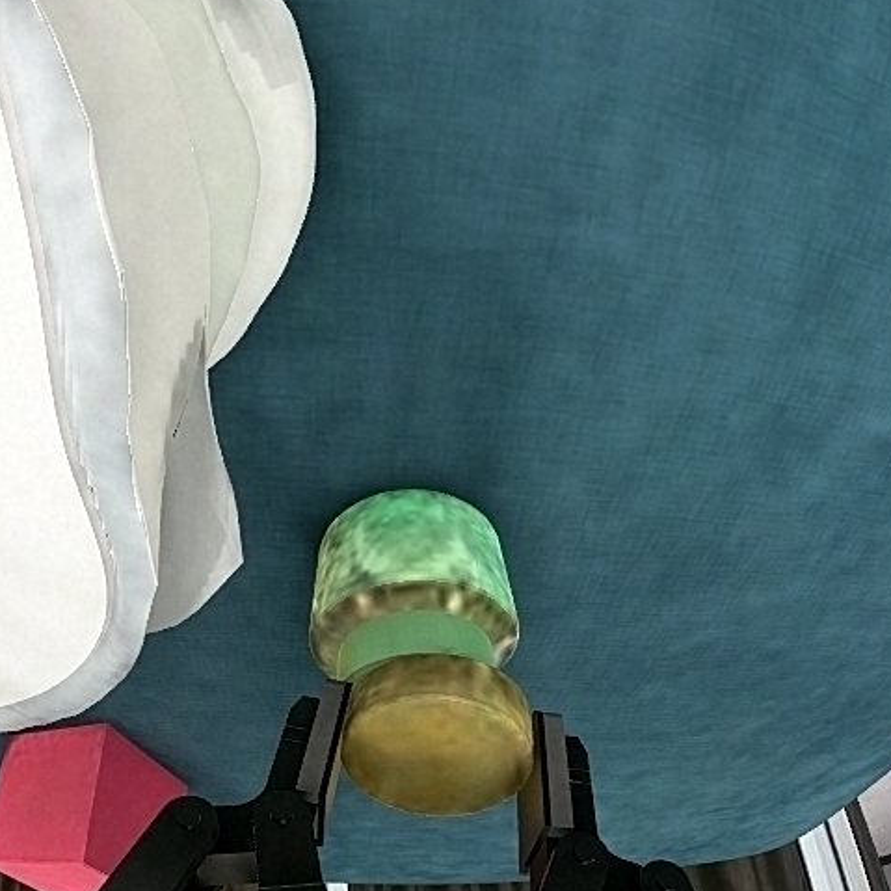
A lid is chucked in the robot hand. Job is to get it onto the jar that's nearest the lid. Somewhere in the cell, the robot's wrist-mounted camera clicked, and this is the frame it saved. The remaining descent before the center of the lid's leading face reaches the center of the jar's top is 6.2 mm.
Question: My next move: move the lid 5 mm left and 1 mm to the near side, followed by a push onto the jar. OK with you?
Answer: No. Tilt the lid's rear end 7.3° right and 12.8° to the far side, pivoting on its leading end. Then make that move, and push it straight on.

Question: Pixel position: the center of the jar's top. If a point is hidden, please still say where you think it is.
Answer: (417, 699)

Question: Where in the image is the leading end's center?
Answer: (439, 719)

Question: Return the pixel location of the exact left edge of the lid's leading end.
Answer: (349, 716)

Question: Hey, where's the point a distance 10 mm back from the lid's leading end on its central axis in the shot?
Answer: (436, 749)

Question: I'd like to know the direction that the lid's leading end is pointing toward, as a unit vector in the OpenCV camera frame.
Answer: [0.10, -0.54, 0.83]

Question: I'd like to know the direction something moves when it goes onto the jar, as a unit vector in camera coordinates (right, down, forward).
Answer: [-0.04, -0.71, 0.70]

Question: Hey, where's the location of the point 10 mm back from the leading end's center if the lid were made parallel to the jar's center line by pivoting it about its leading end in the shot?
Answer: (442, 754)

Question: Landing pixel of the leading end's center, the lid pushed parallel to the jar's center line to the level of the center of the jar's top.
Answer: (437, 699)
